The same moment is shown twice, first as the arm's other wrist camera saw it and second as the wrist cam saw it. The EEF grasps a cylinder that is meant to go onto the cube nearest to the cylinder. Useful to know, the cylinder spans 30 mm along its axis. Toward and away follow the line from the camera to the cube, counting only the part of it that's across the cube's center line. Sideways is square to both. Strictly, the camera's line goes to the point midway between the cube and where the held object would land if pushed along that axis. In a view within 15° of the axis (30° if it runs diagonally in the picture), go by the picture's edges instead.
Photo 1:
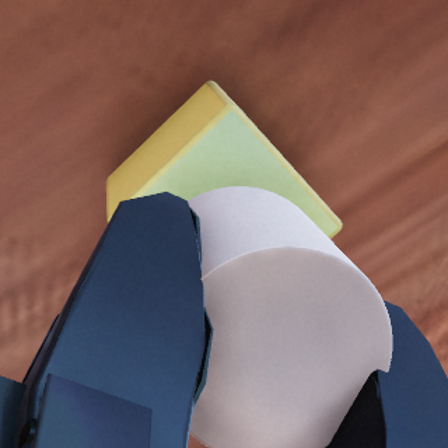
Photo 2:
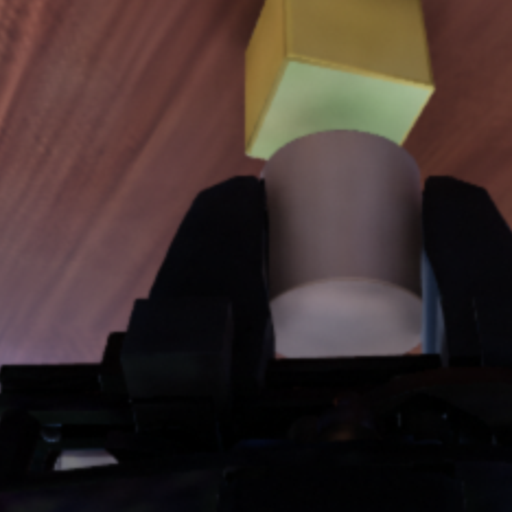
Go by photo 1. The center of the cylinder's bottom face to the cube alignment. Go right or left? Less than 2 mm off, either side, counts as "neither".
Right

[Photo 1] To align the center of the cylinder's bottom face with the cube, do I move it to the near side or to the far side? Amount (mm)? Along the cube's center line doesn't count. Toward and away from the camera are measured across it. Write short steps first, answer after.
Photo 1: leading end at (234, 278), cube at (227, 225)
Photo 2: leading end at (340, 181), cube at (337, 123)
Let g be the gap along the axis, d the offset away from photo 1's camera, and s the offset to the right in photo 1
s ≈ -2.6 mm
In photo 1 it looks 7.8 mm out along the axis: 0.31 g + 0.95 d + 0.03 s = 7.8
In photo 2 it looks 10.4 mm out along the axis: 0.74 g - 0.44 d + 0.51 s = 10.4
Solving: g = 17.4 mm, d = 2.6 mm
So: 2.6 mm to the near side
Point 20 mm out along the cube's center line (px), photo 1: (245, 262)
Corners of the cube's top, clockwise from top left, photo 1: (102, 222), (232, 98), (347, 227), (223, 338)
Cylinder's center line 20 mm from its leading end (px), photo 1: (261, 328)
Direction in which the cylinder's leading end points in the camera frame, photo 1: [-0.16, -0.37, 0.91]
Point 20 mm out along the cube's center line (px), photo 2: (343, 204)
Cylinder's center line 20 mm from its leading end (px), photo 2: (342, 274)
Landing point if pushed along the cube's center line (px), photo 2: (335, 110)
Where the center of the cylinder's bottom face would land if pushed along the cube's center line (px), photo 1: (219, 245)

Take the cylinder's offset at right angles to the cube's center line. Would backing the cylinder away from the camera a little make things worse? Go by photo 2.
No

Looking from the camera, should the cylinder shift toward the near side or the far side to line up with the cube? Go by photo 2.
Far side

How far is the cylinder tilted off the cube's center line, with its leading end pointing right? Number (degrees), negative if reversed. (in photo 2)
+2

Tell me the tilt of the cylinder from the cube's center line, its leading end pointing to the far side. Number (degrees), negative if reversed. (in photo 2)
-1
